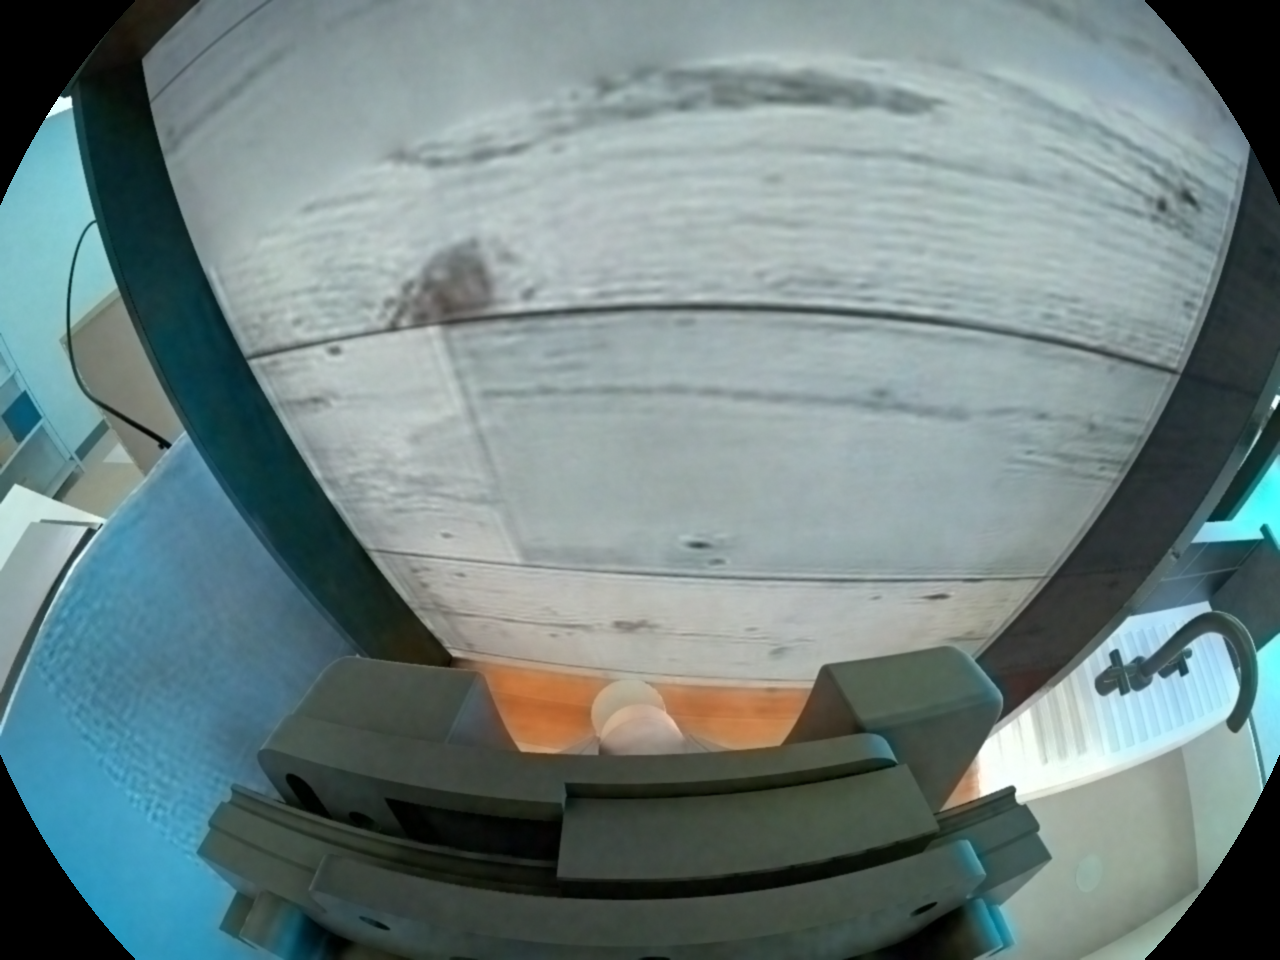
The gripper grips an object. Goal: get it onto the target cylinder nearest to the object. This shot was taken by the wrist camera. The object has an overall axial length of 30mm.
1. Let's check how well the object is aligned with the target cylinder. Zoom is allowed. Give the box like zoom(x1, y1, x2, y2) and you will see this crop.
zoom(460, 610, 720, 870)
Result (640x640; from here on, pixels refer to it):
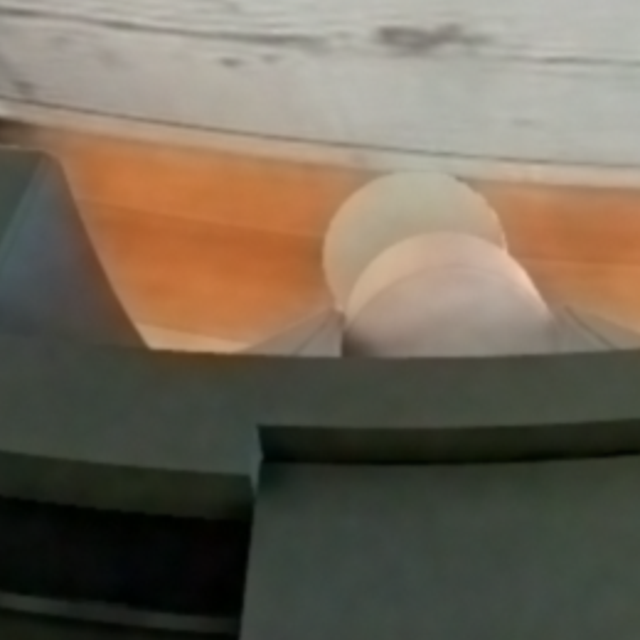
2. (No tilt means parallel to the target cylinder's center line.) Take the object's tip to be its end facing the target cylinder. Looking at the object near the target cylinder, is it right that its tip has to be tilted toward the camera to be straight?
Yes
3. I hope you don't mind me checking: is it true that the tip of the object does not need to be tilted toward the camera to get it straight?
No
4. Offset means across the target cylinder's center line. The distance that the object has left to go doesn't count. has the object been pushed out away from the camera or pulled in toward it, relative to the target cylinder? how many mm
pulled in toward the camera, 15.8 mm
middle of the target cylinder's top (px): (413, 252)
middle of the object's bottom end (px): (443, 323)
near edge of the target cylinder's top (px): (443, 333)
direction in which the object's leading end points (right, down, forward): [-0.04, 0.31, 0.95]
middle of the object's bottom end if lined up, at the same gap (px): (406, 234)
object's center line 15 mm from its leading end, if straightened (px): (434, 298)
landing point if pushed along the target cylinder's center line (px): (449, 337)
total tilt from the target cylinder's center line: 28°
